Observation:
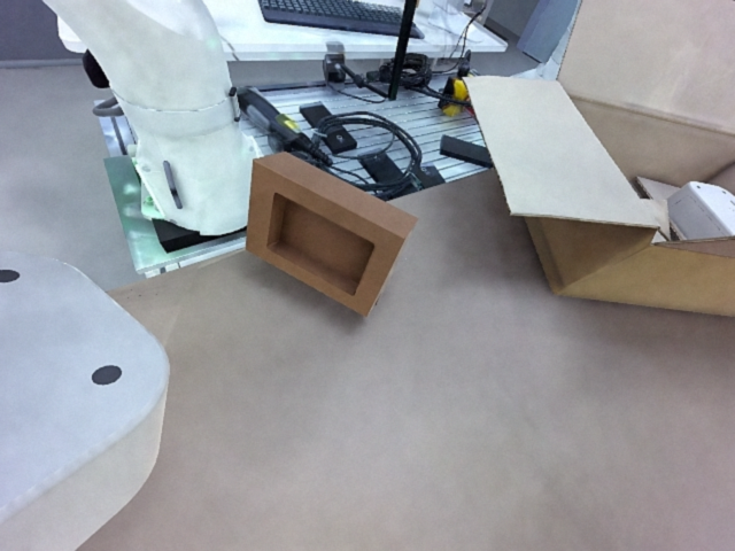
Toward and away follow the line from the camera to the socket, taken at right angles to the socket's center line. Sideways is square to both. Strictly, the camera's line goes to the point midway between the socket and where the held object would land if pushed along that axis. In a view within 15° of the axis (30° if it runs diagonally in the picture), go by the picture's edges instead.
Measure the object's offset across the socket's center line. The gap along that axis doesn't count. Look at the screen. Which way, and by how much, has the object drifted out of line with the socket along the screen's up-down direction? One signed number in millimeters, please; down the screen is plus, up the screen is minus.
-14.8 mm
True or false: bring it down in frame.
True
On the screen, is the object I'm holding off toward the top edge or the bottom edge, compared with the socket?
top
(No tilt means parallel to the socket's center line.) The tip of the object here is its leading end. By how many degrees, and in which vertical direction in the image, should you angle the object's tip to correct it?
10° up
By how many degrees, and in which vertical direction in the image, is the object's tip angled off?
10° down
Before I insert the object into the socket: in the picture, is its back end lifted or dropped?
Lifted
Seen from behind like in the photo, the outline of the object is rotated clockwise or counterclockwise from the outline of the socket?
clockwise
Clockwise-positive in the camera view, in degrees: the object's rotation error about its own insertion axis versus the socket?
3°
